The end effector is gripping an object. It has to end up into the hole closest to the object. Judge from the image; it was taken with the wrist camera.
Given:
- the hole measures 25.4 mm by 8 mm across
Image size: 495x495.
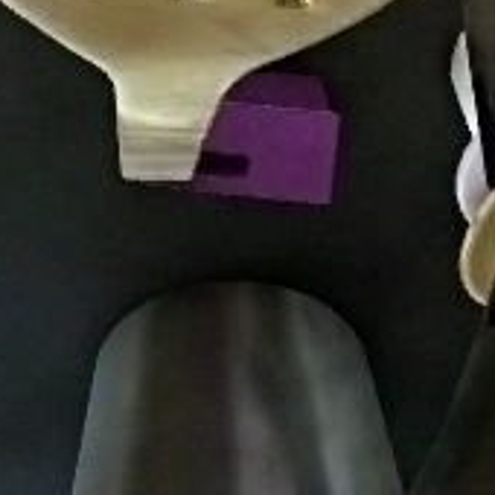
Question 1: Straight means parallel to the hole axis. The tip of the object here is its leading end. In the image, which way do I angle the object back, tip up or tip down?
Tip up
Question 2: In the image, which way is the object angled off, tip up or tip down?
Tip down
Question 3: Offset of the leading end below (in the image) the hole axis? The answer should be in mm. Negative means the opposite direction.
3
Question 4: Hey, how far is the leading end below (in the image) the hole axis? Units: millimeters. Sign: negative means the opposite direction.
3
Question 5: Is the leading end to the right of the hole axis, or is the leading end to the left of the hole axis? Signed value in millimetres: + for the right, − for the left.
-18
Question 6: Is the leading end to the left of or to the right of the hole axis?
left
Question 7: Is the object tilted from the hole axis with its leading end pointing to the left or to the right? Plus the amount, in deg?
6° left
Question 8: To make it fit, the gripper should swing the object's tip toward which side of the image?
Right
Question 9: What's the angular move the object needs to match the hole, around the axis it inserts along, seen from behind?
7 degrees clockwise
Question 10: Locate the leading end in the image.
(157,171)
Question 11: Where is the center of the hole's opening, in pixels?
(211,163)
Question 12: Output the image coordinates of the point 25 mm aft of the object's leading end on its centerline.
(158,163)
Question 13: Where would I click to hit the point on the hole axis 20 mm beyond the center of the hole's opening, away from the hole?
(209,167)
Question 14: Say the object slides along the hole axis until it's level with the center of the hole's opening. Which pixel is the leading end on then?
(158,170)
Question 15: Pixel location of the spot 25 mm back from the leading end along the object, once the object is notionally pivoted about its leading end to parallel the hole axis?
(150,177)
